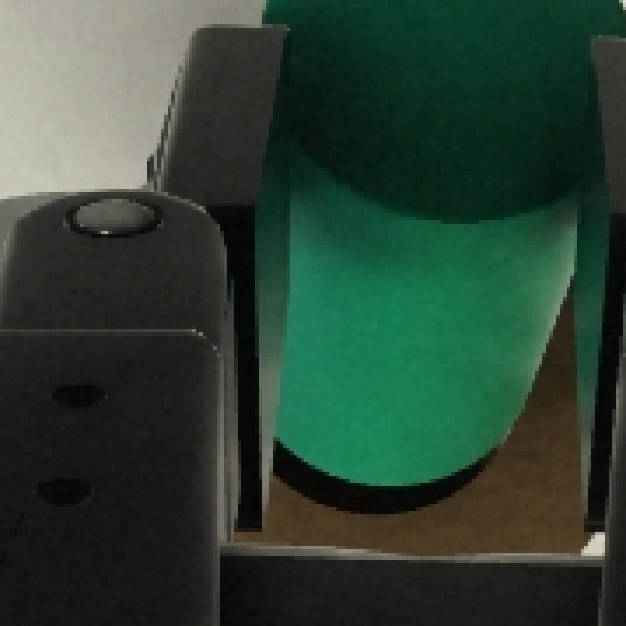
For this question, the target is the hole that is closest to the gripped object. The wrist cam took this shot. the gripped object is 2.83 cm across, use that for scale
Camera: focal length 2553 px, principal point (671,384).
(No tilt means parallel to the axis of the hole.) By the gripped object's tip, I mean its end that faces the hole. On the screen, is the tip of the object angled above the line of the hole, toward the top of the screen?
No
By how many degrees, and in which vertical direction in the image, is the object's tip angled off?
12° down
